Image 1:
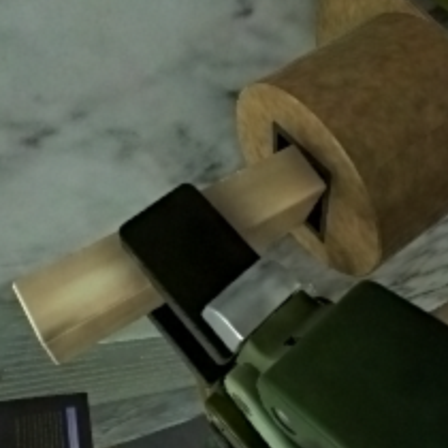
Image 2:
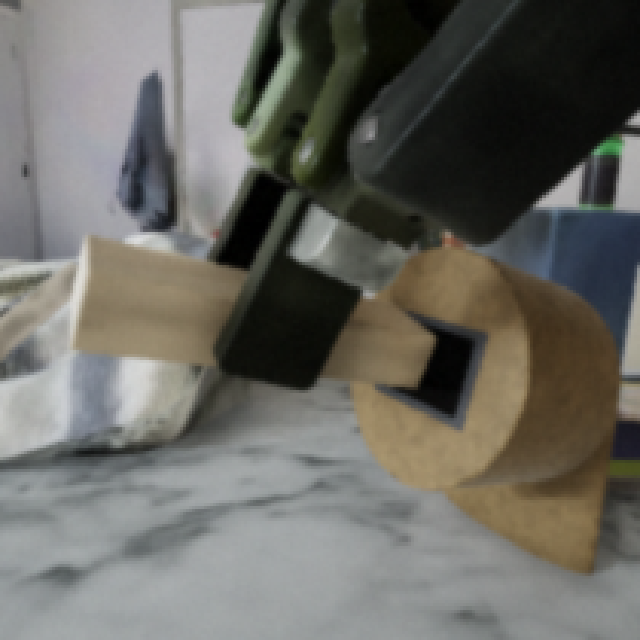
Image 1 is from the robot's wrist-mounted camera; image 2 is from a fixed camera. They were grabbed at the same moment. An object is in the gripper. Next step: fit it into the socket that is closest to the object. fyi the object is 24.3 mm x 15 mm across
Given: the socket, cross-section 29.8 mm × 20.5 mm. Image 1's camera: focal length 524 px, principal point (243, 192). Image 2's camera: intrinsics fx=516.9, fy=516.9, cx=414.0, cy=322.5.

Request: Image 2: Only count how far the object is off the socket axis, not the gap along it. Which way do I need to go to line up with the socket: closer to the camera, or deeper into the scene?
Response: Closer to the camera.

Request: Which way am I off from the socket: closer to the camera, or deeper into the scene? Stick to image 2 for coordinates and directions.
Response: Deeper into the scene.

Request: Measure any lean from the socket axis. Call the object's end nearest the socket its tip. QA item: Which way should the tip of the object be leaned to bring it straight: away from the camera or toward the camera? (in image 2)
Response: The tip should be leaned 7° away from the camera.

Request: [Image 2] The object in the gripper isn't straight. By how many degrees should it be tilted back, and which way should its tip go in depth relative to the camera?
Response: 7°, tip away from the camera

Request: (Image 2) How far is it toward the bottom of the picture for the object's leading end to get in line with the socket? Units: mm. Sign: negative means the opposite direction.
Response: +4.5

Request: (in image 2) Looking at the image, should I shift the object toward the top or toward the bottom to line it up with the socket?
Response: Shift it toward the bottom of the image.

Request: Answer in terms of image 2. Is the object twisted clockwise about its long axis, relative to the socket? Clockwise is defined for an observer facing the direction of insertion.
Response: Yes

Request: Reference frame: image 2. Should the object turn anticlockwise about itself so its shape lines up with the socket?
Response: Yes

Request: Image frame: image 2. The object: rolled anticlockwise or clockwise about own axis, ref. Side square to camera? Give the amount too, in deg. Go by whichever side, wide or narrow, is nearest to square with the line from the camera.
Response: Clockwise, 20 deg
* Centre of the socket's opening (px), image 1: (299, 185)
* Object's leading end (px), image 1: (299, 186)
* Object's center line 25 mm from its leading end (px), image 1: (226, 225)
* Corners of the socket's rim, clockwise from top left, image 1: (277, 131), (325, 175), (319, 233), (278, 192)
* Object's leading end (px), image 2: (405, 343)
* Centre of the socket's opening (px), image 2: (425, 363)
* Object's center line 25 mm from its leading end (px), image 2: (324, 330)
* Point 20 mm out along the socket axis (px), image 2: (368, 355)
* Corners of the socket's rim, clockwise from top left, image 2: (399, 316), (475, 340), (454, 418), (381, 384)
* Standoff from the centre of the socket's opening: 3.3 mm
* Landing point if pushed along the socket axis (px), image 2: (413, 345)
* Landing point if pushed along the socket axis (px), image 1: (308, 180)
